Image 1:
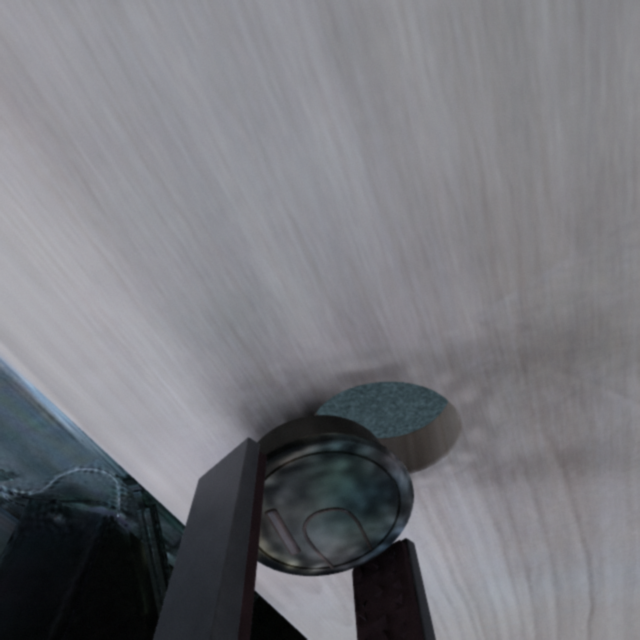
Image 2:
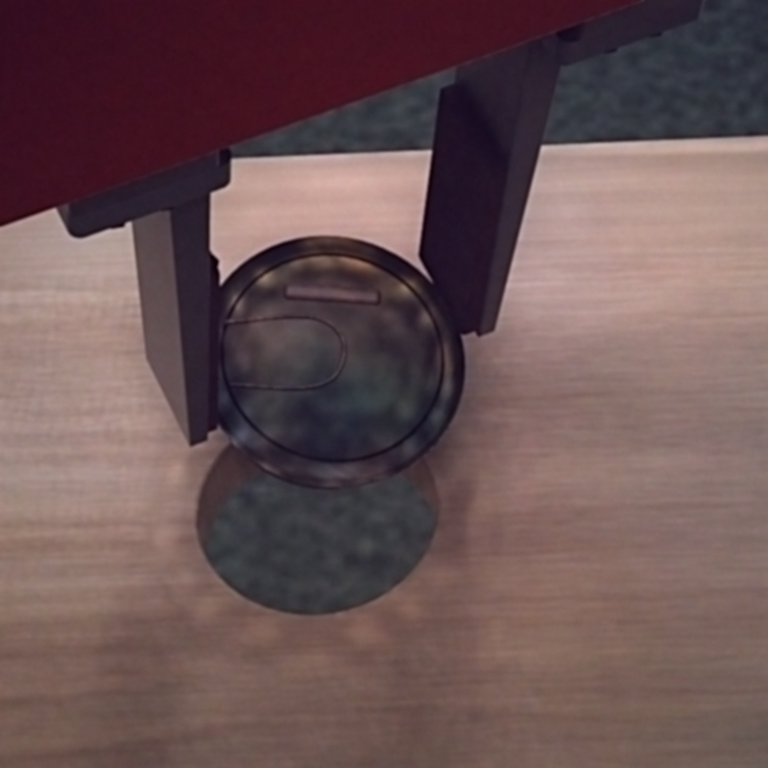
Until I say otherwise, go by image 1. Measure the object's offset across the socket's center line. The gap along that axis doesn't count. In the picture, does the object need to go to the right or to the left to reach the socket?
It needs to go to the right.
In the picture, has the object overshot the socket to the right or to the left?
It has overshot to the left.
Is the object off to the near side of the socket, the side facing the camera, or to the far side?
far
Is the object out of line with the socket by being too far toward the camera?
No
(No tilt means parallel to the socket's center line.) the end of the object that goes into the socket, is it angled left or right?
left
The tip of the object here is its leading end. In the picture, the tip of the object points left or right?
left
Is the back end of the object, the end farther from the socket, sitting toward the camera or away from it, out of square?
Toward the camera
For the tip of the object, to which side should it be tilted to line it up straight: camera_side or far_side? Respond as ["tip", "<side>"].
["tip", "camera_side"]
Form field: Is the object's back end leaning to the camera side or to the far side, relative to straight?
The back end leans 15° to the camera side.
